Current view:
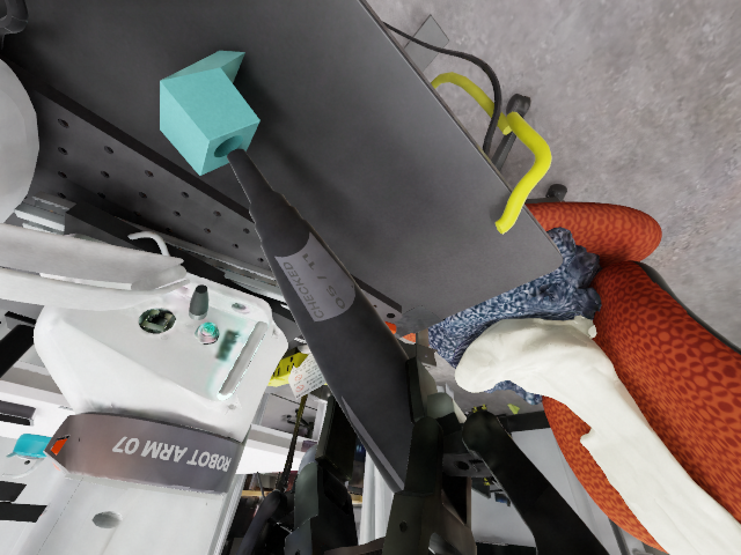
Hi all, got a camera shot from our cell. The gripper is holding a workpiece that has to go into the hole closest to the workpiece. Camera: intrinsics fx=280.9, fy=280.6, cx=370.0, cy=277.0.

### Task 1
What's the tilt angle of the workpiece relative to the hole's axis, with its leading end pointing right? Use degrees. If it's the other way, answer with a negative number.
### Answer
8
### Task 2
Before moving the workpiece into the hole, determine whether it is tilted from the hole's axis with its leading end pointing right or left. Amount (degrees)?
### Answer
8° right
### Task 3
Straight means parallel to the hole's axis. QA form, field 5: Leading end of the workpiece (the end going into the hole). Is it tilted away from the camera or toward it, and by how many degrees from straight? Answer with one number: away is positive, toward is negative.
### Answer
11°
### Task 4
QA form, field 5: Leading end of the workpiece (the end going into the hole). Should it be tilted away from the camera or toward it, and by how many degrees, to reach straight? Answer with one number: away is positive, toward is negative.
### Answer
-11°
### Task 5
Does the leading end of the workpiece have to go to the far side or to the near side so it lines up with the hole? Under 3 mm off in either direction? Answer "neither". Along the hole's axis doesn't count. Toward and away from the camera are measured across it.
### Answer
neither
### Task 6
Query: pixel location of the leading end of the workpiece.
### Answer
[236, 154]
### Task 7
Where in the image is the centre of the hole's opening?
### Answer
[228, 146]
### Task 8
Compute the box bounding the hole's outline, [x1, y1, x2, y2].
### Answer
[213, 135, 243, 157]
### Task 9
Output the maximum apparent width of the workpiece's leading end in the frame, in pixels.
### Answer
20
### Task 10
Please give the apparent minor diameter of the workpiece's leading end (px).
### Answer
11
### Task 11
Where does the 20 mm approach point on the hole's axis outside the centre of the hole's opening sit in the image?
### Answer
[255, 179]
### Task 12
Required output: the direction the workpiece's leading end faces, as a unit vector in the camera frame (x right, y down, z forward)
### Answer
[-0.51, -0.86, -0.06]
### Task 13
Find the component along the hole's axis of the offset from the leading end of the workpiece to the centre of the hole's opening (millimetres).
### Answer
4.8
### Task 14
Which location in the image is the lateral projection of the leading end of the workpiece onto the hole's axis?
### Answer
[235, 154]
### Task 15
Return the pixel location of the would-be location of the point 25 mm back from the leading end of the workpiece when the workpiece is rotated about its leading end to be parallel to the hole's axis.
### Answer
[268, 195]
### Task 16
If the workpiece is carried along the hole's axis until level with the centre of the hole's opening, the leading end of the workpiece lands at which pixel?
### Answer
[229, 146]
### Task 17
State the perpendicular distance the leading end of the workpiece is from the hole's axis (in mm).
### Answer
0.7
